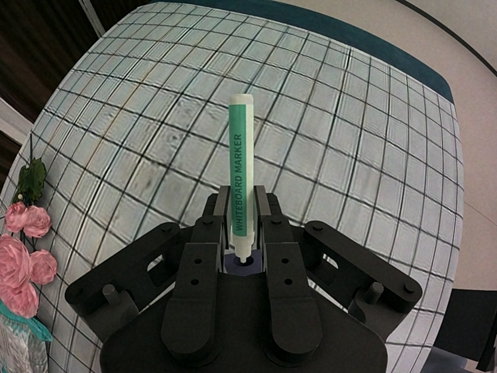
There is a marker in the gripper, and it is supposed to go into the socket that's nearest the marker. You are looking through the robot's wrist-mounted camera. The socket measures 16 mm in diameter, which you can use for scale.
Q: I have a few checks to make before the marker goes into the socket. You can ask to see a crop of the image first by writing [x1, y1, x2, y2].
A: [210, 190, 310, 290]
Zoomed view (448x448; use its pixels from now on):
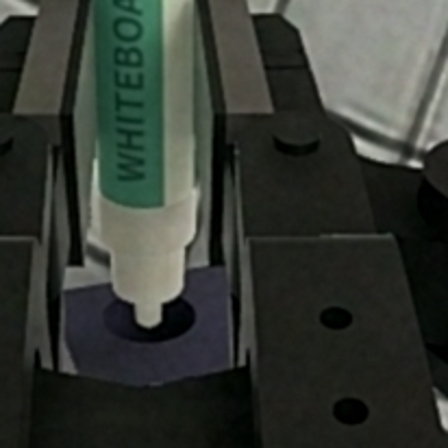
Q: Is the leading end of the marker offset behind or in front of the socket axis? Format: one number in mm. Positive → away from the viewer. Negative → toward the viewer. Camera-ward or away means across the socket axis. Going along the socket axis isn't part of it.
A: -6.9
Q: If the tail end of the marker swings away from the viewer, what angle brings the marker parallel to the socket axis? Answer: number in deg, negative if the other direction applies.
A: 3
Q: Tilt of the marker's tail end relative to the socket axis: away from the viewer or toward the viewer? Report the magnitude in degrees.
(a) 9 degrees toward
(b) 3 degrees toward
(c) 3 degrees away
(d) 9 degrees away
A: b
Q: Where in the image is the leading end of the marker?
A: x=148, y=328
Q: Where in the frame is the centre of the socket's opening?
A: x=149, y=316
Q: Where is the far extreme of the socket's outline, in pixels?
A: x=148, y=290
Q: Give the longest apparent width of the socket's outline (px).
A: 94 px
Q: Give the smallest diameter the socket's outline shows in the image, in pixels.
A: 52 px
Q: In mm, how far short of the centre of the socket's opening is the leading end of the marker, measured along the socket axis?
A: 2.3 mm
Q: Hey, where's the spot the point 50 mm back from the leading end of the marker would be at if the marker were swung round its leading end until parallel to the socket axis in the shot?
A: x=143, y=38
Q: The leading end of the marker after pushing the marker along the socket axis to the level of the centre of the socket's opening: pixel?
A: x=149, y=339
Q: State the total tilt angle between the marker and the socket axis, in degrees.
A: 3 degrees
